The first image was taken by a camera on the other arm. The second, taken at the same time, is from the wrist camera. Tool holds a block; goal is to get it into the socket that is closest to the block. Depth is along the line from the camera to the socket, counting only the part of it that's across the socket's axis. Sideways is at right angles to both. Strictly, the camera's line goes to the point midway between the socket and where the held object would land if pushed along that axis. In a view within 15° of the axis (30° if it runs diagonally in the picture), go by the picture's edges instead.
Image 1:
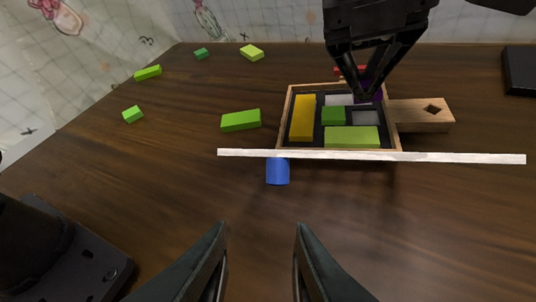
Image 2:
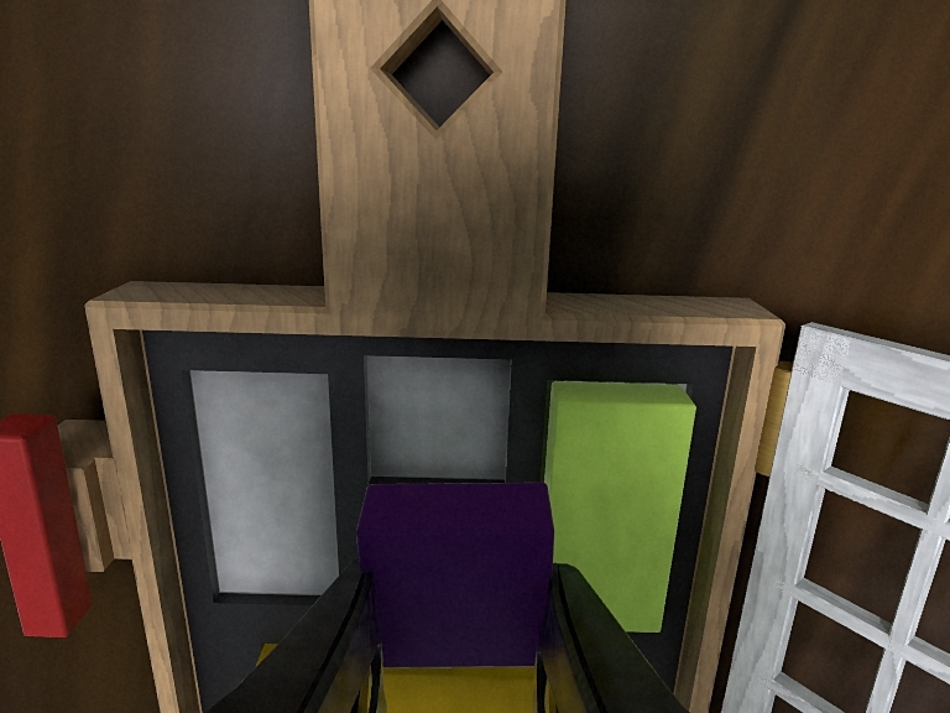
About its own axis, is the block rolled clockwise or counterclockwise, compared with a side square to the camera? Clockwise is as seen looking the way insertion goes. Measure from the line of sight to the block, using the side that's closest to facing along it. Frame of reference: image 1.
counterclockwise
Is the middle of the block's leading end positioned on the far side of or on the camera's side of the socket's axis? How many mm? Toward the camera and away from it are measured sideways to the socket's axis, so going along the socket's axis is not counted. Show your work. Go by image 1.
Image 1: leading end at (365, 95), socket at (365, 116)
Image 2: leading end at (459, 550), socket at (437, 424)
Let g be the gap along the axis, d the offset away from image 1's camera, and s the offset to the right in image 1
s ≈ -3.6 mm
In image 1 it looks 22.4 mm out along the axis: 0.76 g + 0.65 d + 0.01 s = 22.4
In image 2 it looks 6.3 mm across the axis (right is positive): -1.0 d + 0.08 s = 6.3
Solving: g = 35.2 mm, d = -6.6 mm
So: 6.6 mm to the camera's side
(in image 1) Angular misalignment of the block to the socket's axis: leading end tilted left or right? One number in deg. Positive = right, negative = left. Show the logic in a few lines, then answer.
Leading end at (365, 95)
10 mm back along its center line: (366, 87)
If it were straight, that would be at (367, 87)
The difference has a component of 1.1 px left
At about 1.04 px/mm, that's 1.1 / 1.04 = 1.1 mm
Its tail end leans asin(1.1 / 10) = 6° that way, so its leading end points right
So: 6
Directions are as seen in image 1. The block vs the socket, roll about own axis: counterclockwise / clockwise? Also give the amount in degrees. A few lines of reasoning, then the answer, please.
Across its leading end, its midline runs from (352, 97) to (379, 93)
Matched to the socket, that would run from (352, 96) to (379, 93)
So it's rolled about 2° counterclockwise
So: 2 degrees counterclockwise
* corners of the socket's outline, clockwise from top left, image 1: (351, 108), (377, 108), (380, 124), (352, 125)
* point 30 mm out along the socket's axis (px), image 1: (369, 95)
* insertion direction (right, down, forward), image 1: [0.19, 0.64, 0.74]
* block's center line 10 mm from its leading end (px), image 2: (457, 598)
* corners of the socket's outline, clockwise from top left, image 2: (362, 355), (512, 359), (506, 488), (367, 485)
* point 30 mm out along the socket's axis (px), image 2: (425, 505)
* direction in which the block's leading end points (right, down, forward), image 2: [0.00, -0.44, 0.90]
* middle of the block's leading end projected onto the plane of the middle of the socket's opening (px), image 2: (464, 445)
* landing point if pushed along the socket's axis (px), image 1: (361, 119)
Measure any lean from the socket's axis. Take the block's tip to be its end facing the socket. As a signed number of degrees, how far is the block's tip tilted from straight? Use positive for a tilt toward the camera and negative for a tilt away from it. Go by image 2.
+6°
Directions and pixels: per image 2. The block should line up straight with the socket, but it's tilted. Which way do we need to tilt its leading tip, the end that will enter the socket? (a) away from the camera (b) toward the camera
a
